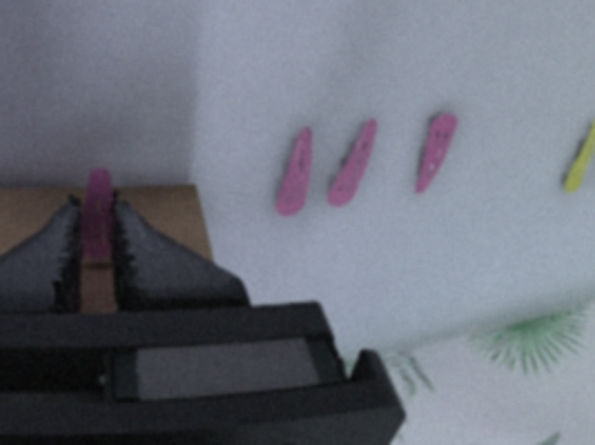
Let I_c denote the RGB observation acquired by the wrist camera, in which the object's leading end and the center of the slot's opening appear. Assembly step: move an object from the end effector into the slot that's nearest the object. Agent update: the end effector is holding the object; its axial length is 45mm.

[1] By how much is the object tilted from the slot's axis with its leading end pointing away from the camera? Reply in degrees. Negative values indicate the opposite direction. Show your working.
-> If it were straight, the object would be seen about 41° from end-on
It's seen about 31° from end-on
Its tail end leans 41 - 31 = 10° toward the camera, so its leading end points away from the camera
So: 10
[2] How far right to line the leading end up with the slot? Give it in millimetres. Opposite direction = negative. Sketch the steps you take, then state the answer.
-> Leading end at x=96, y=257, slot at x=95, y=266
Gap along the axis ≈ 7.1 mm
Pushed straight in, it lands at x=95, y=271
Its miss has a component of 0.4 px right
Scale that way ≈ 2.93 px/mm
Offset = 0.4 / 2.93 = 0.1 mm
So: -0.1
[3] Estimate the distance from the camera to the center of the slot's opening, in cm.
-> 20.4 cm
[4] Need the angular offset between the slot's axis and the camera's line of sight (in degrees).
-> 40°
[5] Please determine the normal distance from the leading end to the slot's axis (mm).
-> 2.2 mm
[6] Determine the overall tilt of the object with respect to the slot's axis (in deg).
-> 10°
